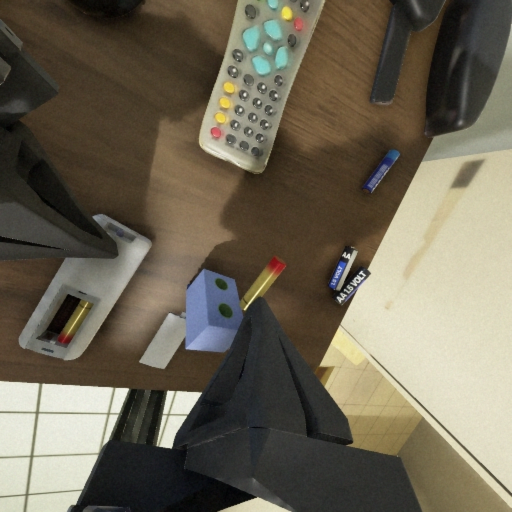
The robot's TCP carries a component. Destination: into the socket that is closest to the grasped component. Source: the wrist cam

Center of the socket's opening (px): (225, 310)
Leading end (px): (244, 307)
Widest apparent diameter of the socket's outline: 16 px
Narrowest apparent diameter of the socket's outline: 11 px
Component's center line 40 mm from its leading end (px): (276, 265)
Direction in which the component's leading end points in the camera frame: [-0.56, 0.78, 0.27]
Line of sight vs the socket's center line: 50°
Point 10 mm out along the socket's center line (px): (233, 302)
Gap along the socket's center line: 0.0112 m
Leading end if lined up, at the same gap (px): (234, 301)
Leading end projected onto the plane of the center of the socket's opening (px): (235, 316)

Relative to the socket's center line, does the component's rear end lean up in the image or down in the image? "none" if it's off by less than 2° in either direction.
Up

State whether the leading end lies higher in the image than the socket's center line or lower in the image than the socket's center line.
Lower

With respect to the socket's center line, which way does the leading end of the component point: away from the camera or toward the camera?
Toward
